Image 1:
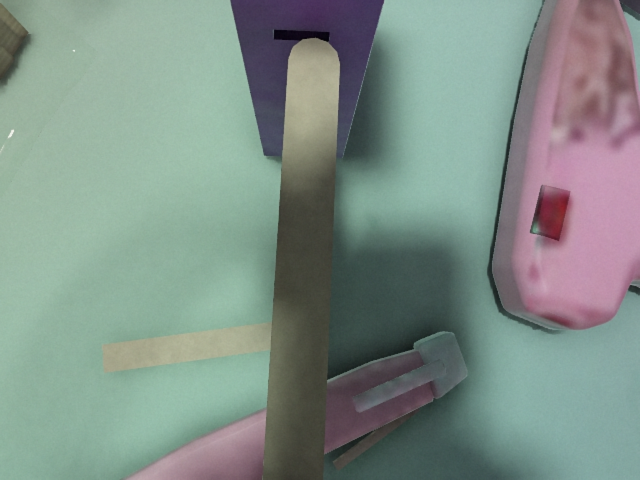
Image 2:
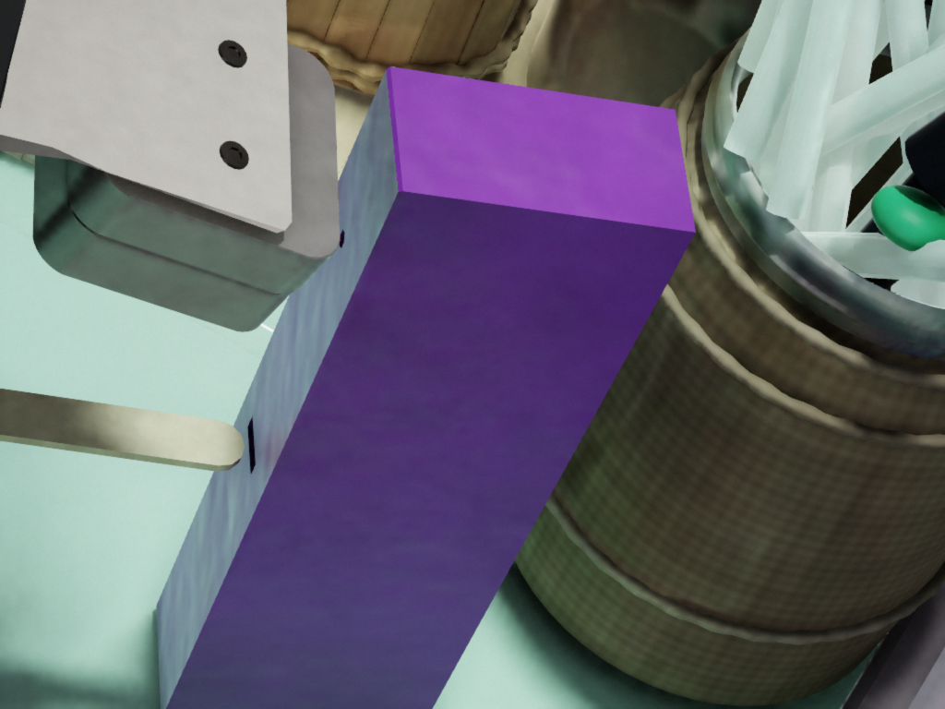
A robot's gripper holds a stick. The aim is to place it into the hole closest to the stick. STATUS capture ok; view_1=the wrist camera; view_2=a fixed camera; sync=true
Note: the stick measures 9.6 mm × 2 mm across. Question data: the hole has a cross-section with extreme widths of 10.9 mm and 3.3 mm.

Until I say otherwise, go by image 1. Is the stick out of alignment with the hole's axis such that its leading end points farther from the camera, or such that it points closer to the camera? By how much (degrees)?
Farther, 1°

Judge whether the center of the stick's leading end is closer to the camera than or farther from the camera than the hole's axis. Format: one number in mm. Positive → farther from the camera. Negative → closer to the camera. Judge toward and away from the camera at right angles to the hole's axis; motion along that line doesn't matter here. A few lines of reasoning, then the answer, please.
Image 1: leading end at (314, 40), hole at (301, 35)
Image 2: leading end at (243, 449), hole at (251, 445)
Let g be the gap along the axis, d the offset away from image 1's camera, and s the offset to the right in image 1
s ≈ 2.6 mm
In image 1 it looks 0.8 mm out along the axis: 0.84 g + 0.54 d - 0.01 s = 0.8
In image 2 it looks 0.9 mm across the axis (down is positive): 0.62 d + 0.79 s = 0.9
Solving: g = 2.2 mm, d = -1.9 mm
=> -1.9

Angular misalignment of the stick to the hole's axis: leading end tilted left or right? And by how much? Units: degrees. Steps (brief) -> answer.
Leading end at (314, 40)
50 mm back along its center line: (301, 307)
If it were straight, that would be at (308, 307)
The difference has a component of 6.9 px left
At about 5.85 px/mm, that's 6.9 / 5.85 = 1.2 mm
Its tail end leans asin(1.2 / 50) = 1° that way, so its leading end points right
=> Right, 1°
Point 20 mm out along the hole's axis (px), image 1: (298, 133)
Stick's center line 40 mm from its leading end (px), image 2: (22, 417)
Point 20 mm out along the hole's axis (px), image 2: (142, 432)
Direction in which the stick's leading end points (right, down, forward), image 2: [0.95, 0.15, 0.29]
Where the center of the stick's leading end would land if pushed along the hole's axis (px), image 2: (255, 450)
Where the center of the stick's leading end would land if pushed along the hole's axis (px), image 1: (315, 30)
